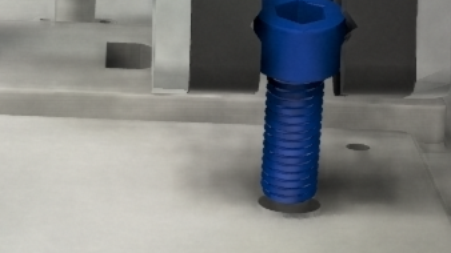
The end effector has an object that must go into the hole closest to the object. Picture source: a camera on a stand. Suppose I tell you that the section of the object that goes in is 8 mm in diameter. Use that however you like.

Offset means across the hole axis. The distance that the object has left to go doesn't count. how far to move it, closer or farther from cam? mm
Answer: farther, 5 mm

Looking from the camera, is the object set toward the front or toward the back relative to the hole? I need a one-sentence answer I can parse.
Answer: It is set toward the front.

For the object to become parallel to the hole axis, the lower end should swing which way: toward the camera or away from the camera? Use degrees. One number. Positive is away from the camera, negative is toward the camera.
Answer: -11

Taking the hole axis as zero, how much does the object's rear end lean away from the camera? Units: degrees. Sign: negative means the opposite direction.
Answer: -11

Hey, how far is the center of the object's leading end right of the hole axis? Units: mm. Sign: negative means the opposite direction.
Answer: 0

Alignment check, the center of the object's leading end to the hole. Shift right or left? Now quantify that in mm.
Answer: 0 mm

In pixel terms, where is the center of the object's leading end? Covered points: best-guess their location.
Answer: [288, 189]

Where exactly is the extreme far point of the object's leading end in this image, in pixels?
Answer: [289, 175]

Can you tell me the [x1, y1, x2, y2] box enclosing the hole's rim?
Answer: [259, 192, 319, 212]

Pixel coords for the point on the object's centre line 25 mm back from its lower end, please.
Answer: [298, 32]

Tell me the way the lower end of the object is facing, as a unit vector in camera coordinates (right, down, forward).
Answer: [-0.02, 0.88, 0.47]

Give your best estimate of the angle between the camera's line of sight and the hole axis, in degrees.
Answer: 71 degrees

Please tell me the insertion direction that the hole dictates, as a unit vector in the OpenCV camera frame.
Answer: [-0.04, 0.96, 0.28]

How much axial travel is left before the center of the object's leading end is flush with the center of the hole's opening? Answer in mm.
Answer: 4 mm

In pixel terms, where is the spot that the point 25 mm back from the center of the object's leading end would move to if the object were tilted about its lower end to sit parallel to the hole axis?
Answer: [299, 20]

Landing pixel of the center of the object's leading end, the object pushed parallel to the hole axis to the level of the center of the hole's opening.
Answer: [286, 213]

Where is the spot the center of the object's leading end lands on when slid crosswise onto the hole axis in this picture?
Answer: [290, 178]
